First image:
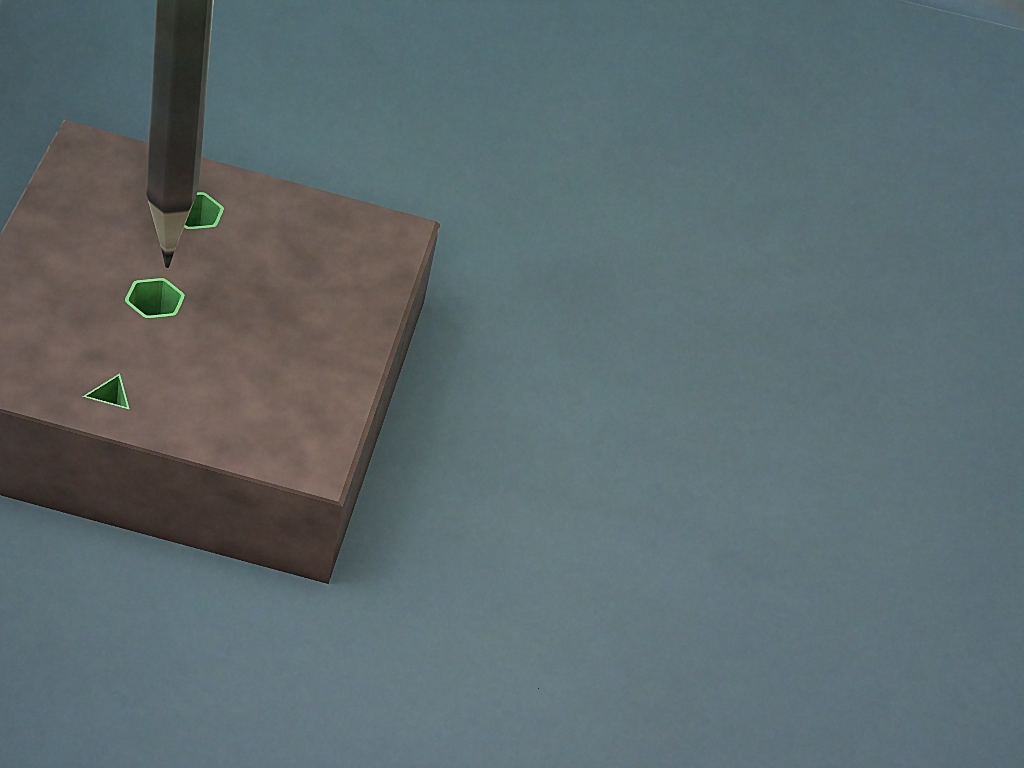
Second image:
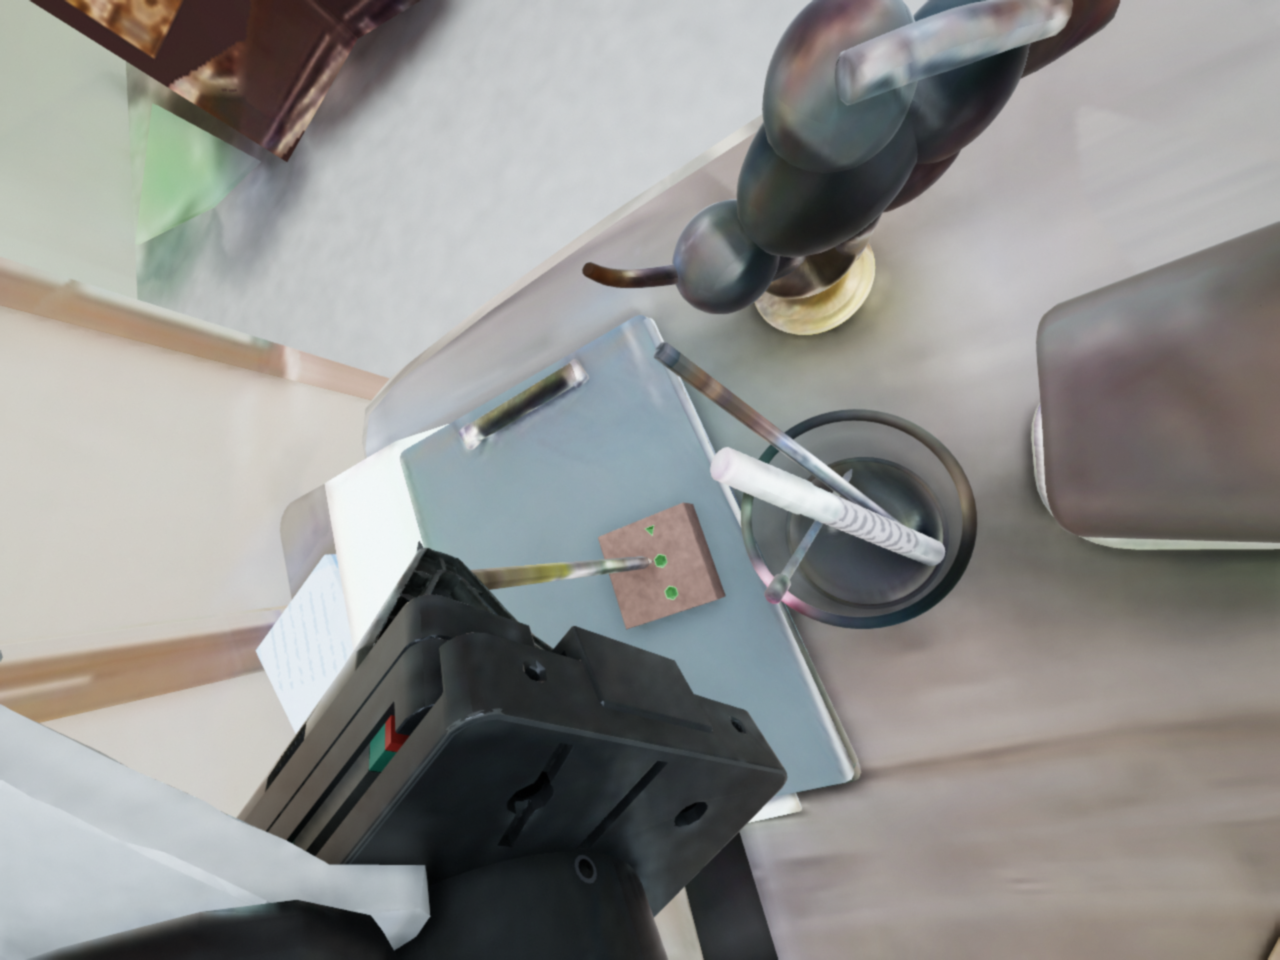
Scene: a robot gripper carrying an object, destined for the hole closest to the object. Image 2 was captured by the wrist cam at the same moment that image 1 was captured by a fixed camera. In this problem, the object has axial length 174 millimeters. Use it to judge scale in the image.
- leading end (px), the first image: (167, 266)
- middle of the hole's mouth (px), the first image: (154, 297)
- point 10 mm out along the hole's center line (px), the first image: (158, 249)
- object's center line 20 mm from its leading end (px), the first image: (174, 164)
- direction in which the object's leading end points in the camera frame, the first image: [-0.16, 0.66, 0.73]
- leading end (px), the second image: (653, 561)
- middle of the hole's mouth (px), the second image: (660, 560)
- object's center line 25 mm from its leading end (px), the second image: (635, 563)
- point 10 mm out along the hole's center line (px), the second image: (654, 561)
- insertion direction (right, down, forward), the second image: [0.40, 0.09, 0.91]
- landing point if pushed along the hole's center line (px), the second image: (657, 560)
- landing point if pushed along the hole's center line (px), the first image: (164, 303)

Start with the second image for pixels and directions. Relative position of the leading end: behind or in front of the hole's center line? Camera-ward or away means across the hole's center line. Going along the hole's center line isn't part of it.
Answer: behind

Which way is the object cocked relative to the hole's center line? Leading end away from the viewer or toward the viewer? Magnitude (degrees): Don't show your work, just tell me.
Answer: away, 0.3°

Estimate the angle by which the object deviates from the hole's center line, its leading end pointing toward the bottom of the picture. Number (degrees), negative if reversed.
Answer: 0.4
